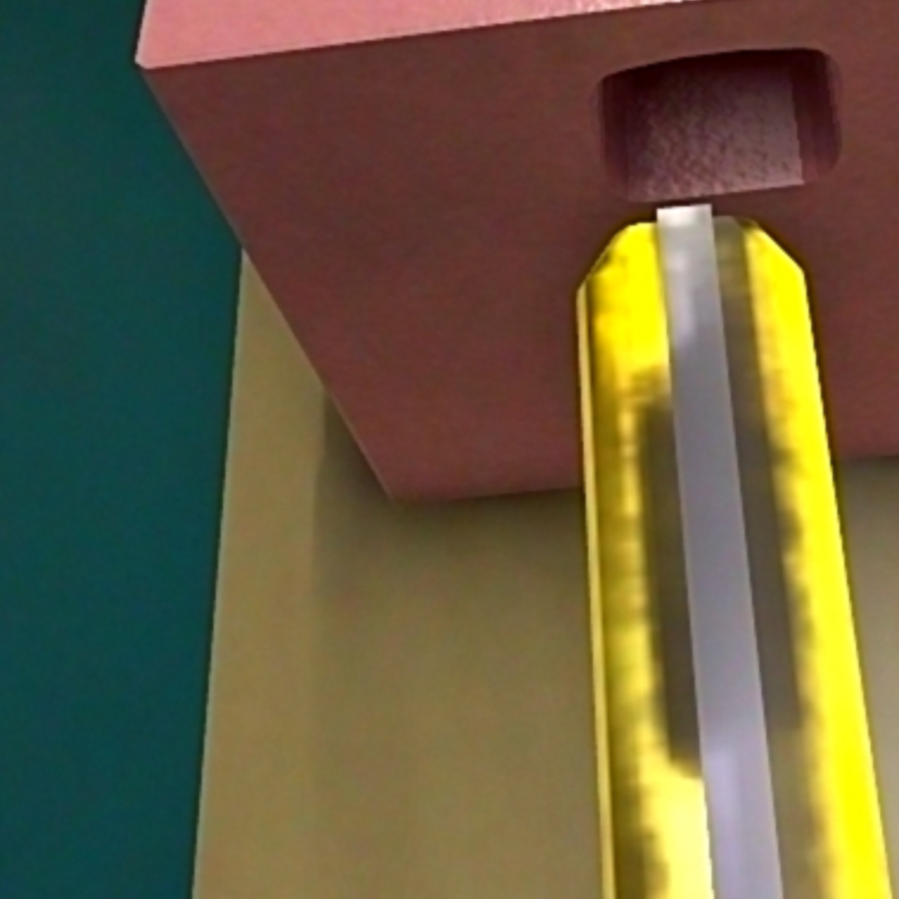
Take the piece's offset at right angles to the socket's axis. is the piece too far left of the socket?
yes
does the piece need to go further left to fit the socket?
no
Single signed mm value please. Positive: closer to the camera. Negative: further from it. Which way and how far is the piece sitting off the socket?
-3.5
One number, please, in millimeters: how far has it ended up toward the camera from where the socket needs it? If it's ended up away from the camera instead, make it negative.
-3.5 mm
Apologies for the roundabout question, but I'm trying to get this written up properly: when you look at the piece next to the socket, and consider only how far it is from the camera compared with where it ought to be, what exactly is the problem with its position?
It's too far from the camera
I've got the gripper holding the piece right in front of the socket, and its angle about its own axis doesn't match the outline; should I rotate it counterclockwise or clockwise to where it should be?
Rotate it 3° counterclockwise.
